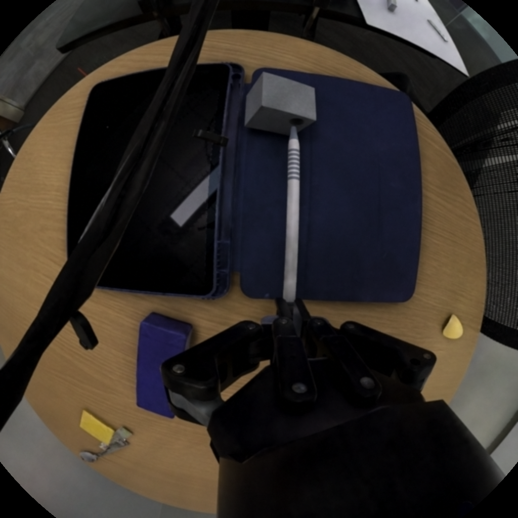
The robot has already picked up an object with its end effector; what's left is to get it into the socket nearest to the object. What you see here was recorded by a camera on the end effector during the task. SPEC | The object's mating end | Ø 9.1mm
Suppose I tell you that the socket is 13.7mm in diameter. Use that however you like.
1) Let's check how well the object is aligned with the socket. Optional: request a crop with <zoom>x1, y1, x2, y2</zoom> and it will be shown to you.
<zoom>240, 90, 340, 190</zoom>
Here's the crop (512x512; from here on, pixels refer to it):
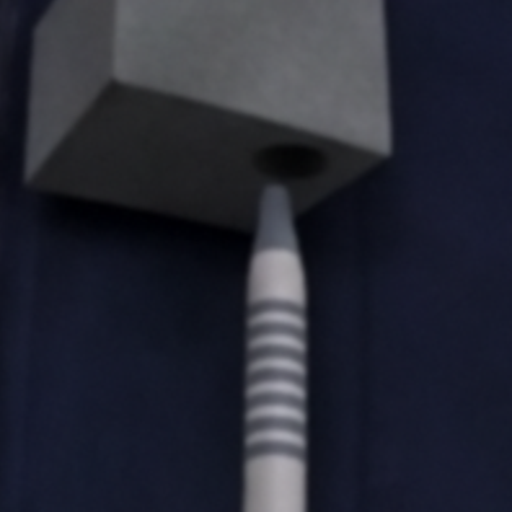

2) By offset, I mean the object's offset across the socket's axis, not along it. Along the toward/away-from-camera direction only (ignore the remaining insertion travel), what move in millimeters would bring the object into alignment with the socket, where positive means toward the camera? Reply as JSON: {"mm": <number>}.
{"mm": -5}

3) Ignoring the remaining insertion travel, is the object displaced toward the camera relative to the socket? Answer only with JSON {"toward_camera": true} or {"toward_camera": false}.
{"toward_camera": true}

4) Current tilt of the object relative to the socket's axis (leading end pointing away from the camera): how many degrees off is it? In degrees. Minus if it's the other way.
8

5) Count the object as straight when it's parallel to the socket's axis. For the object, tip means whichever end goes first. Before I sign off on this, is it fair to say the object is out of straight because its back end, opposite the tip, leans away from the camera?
No
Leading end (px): [275, 188]
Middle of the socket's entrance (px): [290, 162]
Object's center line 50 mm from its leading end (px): [275, 462]
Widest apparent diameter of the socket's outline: 81 px
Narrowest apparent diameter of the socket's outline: 36 px
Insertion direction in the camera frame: [0.03, -0.99, -0.13]
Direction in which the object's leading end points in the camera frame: [0.05, -1.00, 0.02]
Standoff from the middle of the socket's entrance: 8 mm
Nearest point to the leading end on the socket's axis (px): [291, 200]
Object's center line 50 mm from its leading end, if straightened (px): [273, 475]
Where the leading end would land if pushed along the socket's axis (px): [275, 149]
